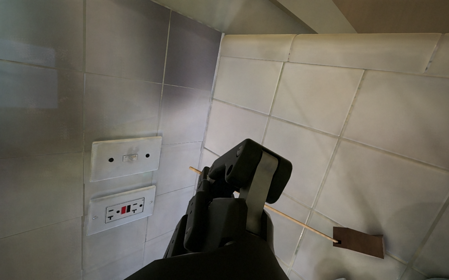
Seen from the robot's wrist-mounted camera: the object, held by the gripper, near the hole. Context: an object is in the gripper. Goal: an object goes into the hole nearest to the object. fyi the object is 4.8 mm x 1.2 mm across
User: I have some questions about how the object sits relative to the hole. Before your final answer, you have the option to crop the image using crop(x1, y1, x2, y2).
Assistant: crop(270, 180, 370, 280)
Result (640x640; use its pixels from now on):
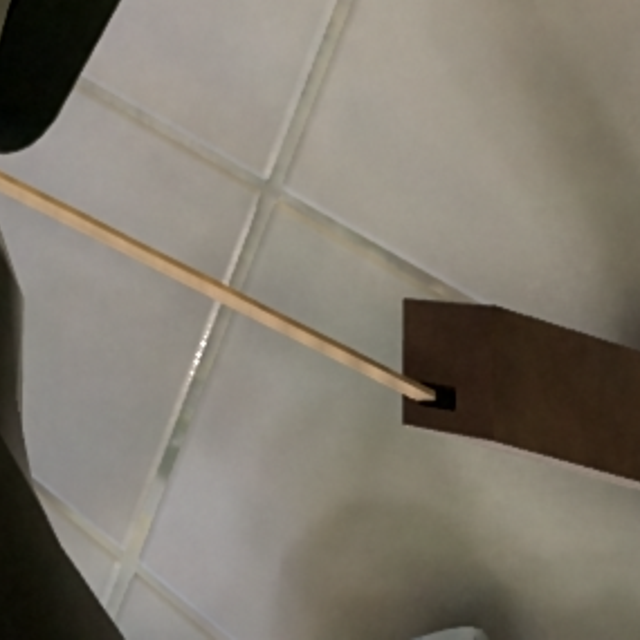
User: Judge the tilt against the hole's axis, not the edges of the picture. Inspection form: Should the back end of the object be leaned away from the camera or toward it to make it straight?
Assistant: The back end should be leaned 2° toward the camera.
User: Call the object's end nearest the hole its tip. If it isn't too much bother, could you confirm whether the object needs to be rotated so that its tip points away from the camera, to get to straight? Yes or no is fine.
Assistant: Yes
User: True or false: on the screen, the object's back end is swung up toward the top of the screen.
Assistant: True
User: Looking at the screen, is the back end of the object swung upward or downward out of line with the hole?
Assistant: upward
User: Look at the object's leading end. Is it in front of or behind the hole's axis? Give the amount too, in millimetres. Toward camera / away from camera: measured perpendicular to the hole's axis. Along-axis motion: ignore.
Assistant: 0 mm
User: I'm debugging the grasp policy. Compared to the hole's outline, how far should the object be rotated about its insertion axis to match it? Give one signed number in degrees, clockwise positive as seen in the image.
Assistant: 8°
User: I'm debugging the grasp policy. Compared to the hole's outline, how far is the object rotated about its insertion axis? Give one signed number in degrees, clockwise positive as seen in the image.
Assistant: -8°
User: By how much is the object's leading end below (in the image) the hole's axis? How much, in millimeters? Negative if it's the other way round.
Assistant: 0
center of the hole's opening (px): (436, 396)
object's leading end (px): (425, 395)
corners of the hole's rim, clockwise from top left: (418, 381), (455, 386), (456, 411), (418, 405)
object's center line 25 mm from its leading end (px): (310, 338)
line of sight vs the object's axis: 44 deg
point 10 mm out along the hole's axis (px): (391, 383)
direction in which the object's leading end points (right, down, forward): [0.86, 0.48, 0.18]
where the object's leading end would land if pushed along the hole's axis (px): (436, 399)
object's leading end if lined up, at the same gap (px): (425, 392)
